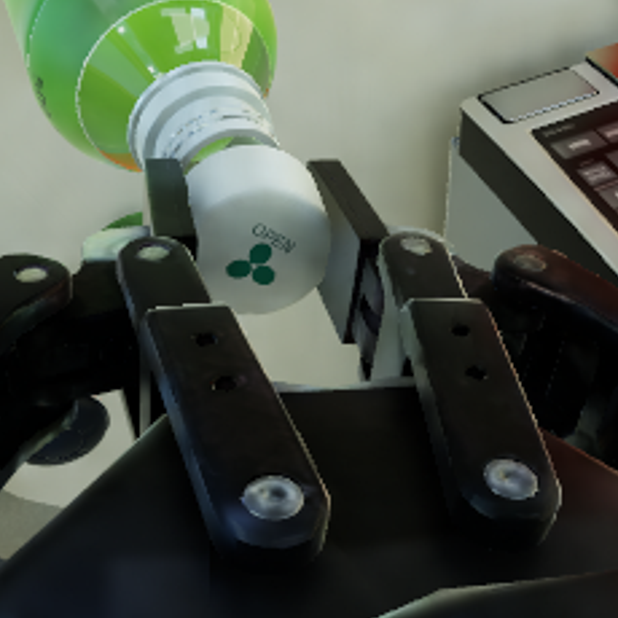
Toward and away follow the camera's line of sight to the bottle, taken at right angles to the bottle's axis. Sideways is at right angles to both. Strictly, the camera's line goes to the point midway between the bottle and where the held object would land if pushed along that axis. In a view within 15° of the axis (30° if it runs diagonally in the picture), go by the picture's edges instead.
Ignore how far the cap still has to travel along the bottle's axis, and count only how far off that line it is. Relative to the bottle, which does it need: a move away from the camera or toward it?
toward
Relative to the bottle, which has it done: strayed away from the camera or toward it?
away
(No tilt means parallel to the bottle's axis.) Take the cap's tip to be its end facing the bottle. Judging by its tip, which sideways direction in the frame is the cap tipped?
Right
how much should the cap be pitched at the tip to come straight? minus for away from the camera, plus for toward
+11°
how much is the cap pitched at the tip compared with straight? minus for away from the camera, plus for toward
-11°
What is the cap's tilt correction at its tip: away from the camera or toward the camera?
The tip needs 11° toward the camera.
